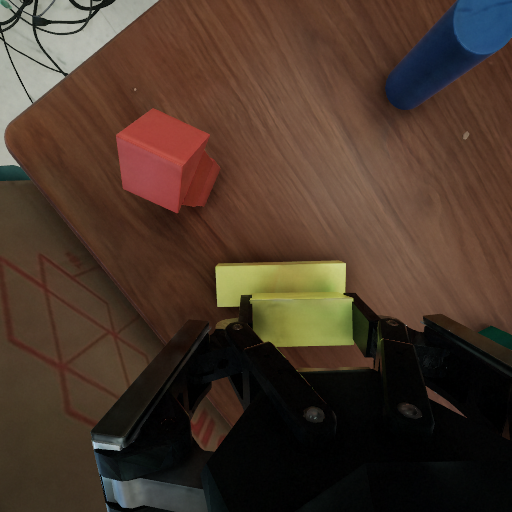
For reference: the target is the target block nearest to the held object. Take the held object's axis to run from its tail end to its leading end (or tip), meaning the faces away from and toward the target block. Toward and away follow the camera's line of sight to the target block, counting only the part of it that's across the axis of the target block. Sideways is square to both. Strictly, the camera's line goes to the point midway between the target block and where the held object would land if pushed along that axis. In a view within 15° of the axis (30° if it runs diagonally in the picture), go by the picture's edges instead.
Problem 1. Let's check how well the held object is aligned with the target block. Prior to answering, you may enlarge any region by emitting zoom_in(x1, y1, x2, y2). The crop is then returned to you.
zoom_in(160, 140, 440, 420)
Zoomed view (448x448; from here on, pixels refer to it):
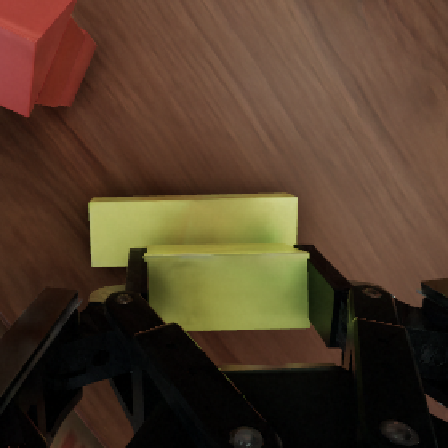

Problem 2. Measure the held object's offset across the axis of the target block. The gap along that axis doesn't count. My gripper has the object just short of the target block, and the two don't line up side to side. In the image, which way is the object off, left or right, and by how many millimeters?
Right, 1.1 mm

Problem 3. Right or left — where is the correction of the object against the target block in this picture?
Left

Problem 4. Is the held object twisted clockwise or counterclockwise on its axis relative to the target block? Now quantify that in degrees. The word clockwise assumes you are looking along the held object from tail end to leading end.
1° clockwise

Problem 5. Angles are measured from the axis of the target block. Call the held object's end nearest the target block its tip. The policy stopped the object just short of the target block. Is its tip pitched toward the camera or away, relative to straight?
Its tip is pitched away from the camera.

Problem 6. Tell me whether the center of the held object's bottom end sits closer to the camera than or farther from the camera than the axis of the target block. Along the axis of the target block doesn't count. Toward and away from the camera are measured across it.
farther

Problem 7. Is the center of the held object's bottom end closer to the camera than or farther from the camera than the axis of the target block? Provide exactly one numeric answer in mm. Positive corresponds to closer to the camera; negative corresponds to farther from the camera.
-20.1

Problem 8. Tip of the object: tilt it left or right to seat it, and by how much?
Right by 3°

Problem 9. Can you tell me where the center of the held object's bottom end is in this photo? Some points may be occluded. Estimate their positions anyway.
(214, 275)

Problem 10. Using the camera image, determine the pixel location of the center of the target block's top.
(193, 232)

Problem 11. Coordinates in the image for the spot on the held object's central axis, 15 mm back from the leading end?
(220, 284)

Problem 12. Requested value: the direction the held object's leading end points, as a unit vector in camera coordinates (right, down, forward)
[-0.02, -0.01, 1.00]

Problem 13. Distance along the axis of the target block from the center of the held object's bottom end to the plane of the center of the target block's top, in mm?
Unclear at this size: about 0 to 17 mm. A closer look would help.

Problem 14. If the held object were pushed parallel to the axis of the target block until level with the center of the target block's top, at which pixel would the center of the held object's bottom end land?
(213, 272)
